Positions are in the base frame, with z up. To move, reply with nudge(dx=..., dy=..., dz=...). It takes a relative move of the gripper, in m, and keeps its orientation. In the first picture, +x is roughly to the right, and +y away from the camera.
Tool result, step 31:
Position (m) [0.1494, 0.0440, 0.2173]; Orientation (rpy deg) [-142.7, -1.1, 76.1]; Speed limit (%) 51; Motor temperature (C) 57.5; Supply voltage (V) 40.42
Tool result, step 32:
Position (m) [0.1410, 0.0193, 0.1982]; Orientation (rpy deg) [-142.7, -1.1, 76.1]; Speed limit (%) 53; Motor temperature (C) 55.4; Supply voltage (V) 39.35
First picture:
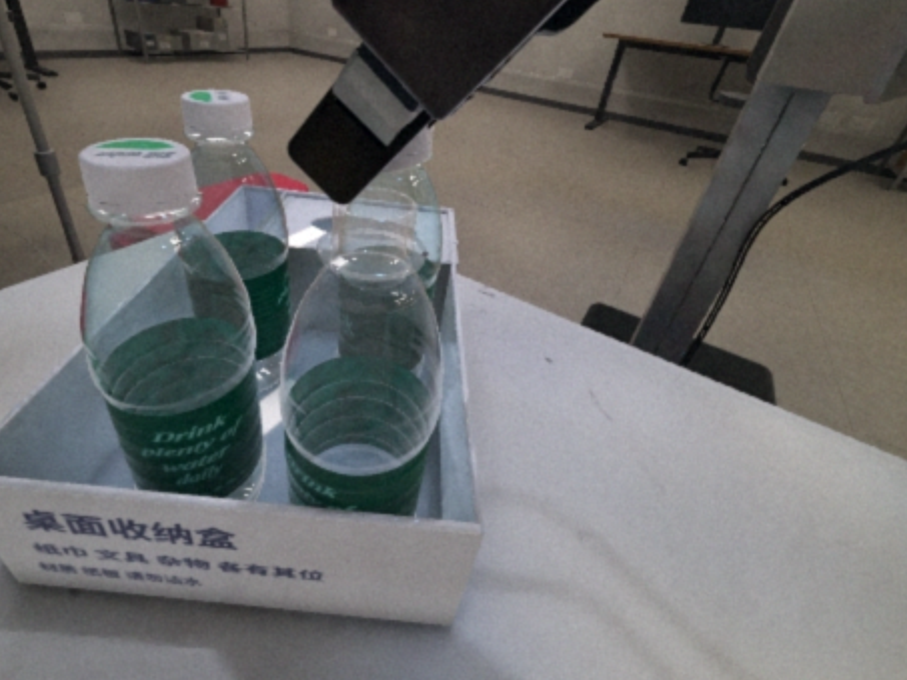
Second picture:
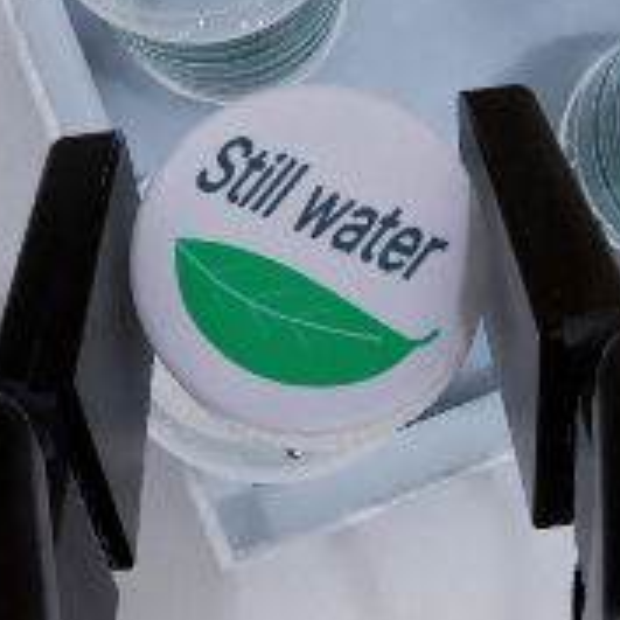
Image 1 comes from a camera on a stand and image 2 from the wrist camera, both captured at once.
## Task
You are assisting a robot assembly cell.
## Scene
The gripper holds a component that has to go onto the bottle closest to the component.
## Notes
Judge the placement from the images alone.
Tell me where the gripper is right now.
[0.1410, 0.0193, 0.1982]
